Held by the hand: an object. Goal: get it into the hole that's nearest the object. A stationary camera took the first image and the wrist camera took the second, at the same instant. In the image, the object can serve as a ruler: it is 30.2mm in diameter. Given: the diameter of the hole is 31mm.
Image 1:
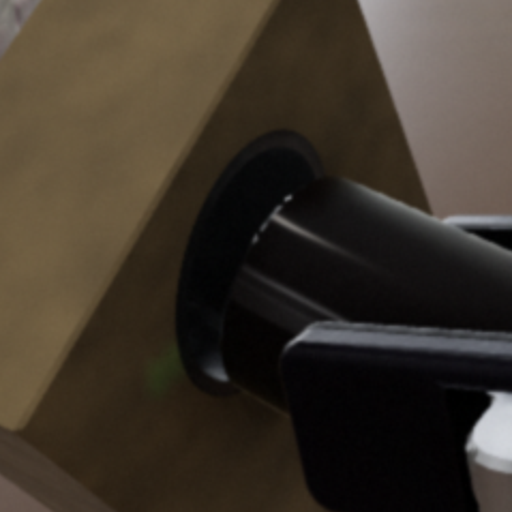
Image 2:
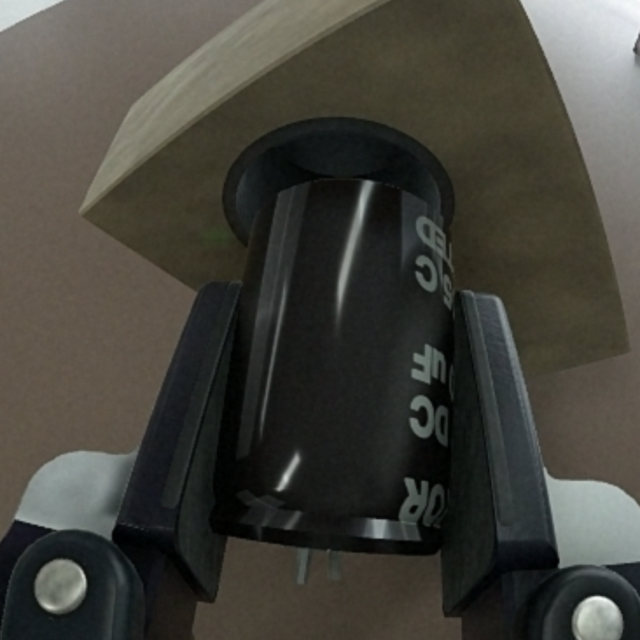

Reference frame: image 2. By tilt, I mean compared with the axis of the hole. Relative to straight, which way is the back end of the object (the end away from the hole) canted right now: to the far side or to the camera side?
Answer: Far side
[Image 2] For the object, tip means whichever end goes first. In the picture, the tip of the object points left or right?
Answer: right
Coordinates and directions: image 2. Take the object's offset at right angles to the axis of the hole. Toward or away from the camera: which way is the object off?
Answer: Away from the camera
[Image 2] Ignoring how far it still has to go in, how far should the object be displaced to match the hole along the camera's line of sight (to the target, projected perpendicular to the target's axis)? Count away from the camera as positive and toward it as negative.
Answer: -2.4 mm
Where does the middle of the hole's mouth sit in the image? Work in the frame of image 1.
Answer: (258, 265)
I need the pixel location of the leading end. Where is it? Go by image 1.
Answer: (289, 282)
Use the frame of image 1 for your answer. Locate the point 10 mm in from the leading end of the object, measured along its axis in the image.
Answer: (353, 314)
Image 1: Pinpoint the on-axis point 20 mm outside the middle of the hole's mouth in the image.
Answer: (398, 309)
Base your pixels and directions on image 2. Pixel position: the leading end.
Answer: (352, 239)
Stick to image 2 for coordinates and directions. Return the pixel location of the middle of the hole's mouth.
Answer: (338, 212)
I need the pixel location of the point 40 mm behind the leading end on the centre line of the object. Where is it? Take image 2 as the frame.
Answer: (324, 514)
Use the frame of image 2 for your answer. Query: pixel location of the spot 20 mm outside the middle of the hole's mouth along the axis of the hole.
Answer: (333, 324)
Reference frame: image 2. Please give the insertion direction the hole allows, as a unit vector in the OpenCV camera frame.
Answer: [0.04, -0.88, 0.48]
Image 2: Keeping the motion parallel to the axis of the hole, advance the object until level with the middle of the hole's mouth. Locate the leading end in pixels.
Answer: (352, 223)
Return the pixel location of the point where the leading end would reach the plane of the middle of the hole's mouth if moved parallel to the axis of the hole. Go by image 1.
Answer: (268, 275)
